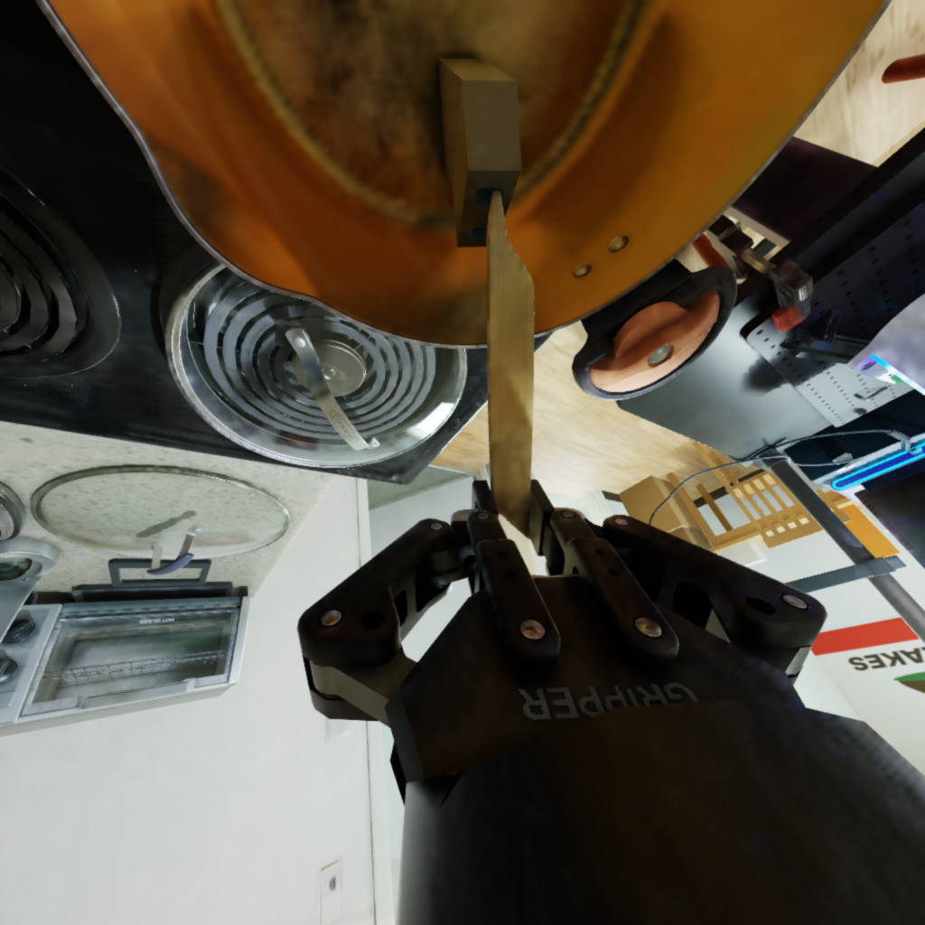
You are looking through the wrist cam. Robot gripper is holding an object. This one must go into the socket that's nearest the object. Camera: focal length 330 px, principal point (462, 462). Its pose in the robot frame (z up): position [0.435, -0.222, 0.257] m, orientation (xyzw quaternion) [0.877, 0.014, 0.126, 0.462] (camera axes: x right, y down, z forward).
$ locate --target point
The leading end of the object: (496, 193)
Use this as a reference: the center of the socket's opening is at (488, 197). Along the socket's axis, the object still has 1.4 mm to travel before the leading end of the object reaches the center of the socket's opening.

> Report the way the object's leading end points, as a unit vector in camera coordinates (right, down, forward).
[-0.01, -1.00, -0.01]
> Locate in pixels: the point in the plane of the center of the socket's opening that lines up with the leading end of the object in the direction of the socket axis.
(496, 190)
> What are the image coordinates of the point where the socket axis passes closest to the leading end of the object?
(488, 200)
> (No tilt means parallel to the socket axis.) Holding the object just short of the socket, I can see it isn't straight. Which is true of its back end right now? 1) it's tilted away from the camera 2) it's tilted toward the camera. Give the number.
2
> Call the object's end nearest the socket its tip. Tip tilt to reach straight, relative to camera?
5° toward the camera.
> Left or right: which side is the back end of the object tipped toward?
Left
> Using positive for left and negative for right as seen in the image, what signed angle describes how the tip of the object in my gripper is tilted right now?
-3°
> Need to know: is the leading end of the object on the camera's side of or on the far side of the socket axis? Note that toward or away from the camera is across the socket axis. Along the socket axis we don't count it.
camera's side
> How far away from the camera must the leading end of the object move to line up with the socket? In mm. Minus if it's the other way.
4
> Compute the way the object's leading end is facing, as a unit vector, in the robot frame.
[0.08, 0.58, -0.81]
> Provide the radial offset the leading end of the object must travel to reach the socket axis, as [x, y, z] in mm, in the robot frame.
[-2.0, -3.6, -2.9]
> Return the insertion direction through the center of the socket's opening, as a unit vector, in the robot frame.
[0.00, 0.63, -0.78]
